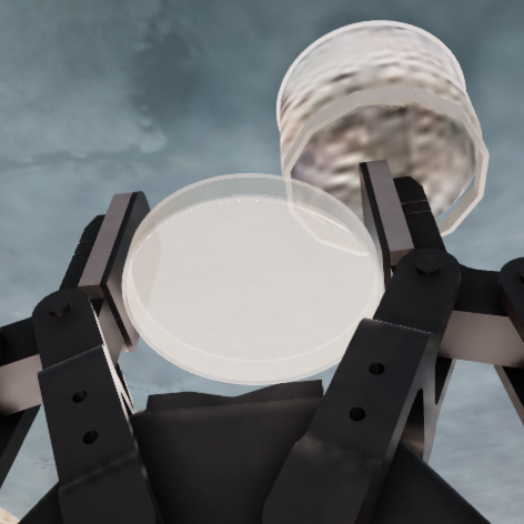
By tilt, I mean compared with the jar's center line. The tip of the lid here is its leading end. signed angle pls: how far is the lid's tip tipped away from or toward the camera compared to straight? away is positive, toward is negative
+5°

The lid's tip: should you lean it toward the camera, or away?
toward

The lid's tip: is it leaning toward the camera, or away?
away

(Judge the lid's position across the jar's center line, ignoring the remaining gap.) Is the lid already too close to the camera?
No

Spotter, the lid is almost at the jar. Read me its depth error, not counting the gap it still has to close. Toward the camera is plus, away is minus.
-3.2 mm

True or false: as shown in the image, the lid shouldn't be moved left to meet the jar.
True

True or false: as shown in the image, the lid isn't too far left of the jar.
False

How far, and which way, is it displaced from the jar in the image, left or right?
34.1 mm left
